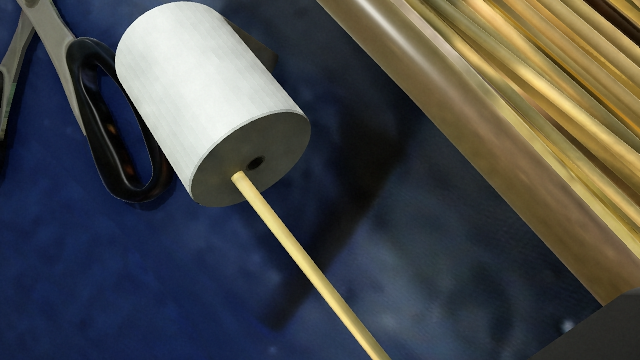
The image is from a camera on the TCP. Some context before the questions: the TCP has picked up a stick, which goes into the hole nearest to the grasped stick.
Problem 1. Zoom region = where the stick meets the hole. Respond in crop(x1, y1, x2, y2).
crop(180, 110, 320, 250)
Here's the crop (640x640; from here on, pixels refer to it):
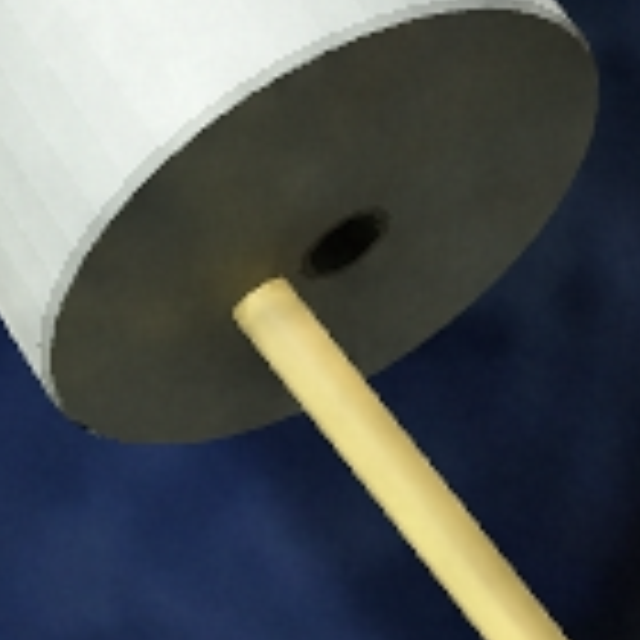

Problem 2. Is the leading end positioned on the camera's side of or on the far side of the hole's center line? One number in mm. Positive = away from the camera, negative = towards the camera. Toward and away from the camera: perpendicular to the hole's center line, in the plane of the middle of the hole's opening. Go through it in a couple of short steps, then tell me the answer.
Leading end at (257, 296), hole at (345, 244)
Gap along the axis ≈ 1.4 mm
Pushed straight in, it lands at (246, 280)
Its miss has a component of 25.6 px towards the camera
Scale that way ≈ 7.72 px/mm
Offset = 25.6 / 7.72 = 3.3 mm
Answer: -3.3

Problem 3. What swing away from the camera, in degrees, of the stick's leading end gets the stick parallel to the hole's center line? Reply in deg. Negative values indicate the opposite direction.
+15

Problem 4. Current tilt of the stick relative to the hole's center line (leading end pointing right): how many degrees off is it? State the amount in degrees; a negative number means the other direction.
-4

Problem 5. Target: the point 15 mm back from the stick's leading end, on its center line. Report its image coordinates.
(412, 487)

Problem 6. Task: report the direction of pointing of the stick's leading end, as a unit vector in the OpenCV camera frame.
[-0.64, -0.77, 0.07]
